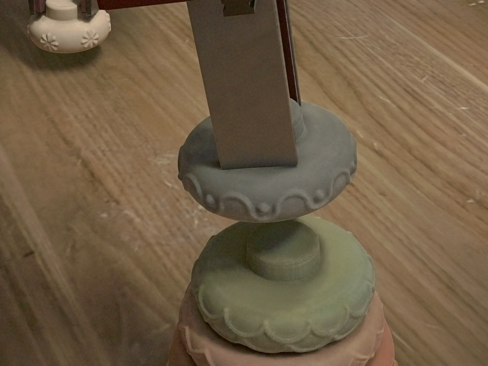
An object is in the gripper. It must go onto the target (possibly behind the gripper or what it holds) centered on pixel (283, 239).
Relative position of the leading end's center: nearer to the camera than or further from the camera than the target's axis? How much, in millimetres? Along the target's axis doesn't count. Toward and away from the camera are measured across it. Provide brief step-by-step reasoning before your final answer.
Leading end at (269, 178), target at (283, 239)
Gap along the axis ≈ 22.6 mm
Pushed straight on, it lands at (270, 229)
Its miss has a component of 9.4 px further from the camera
Scale that way ≈ 1.72 px/mm
Offset = 9.4 / 1.72 = 5.5 mm
Answer: further, 5.5 mm
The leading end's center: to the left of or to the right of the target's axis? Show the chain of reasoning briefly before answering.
Leading end at (269, 178), target at (283, 239)
Gap along the axis ≈ 22.6 mm
Pushed straight on, it lands at (270, 229)
Its miss has a component of 12.4 px to the left
Scale that way ≈ 2.8 px/mm
Offset = 12.4 / 2.8 = 4.4 mm
Answer: left
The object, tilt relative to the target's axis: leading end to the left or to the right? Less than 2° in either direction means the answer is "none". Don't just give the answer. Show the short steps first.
Leading end at (269, 178)
10 mm back along its center line: (267, 153)
If it were straight, that would be at (269, 153)
The difference has a component of 2.0 px to the left
At about 2.94 px/mm, that's 2.0 / 2.94 = 0.7 mm
Its upper end leans asin(0.7 / 10) = 4° that way, so its leading end points to the right
Answer: right
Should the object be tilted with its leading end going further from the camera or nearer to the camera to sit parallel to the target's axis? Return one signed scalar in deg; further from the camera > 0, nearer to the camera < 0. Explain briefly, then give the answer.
If it were straight, the object would be seen about 55° from end-on
It's seen about 56° from end-on
Its upper end leans 56 - 55 = 1° further from the camera, so its leading end points nearer to the camera
Answer: 1
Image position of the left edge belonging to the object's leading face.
(190, 183)
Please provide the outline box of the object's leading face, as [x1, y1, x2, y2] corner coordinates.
[190, 135, 349, 226]
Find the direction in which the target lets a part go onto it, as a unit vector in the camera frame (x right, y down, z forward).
[0.03, 0.82, 0.57]
